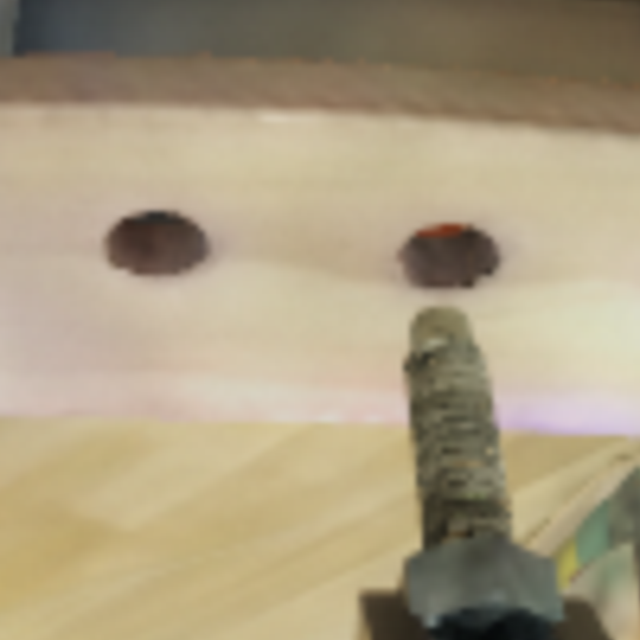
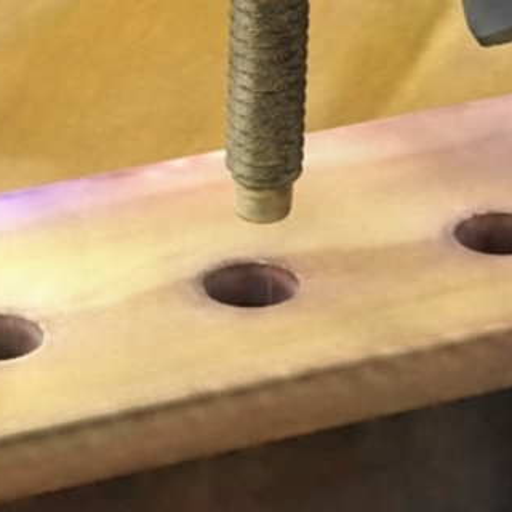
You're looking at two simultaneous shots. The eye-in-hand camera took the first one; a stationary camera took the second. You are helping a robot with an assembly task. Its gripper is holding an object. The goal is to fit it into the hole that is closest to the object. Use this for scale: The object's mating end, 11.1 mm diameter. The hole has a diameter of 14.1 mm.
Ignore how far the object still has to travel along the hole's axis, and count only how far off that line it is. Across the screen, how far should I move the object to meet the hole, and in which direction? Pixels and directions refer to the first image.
2 mm to the right
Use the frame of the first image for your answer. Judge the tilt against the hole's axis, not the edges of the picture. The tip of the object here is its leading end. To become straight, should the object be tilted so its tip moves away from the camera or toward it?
It should be tilted so its tip moves toward the camera.
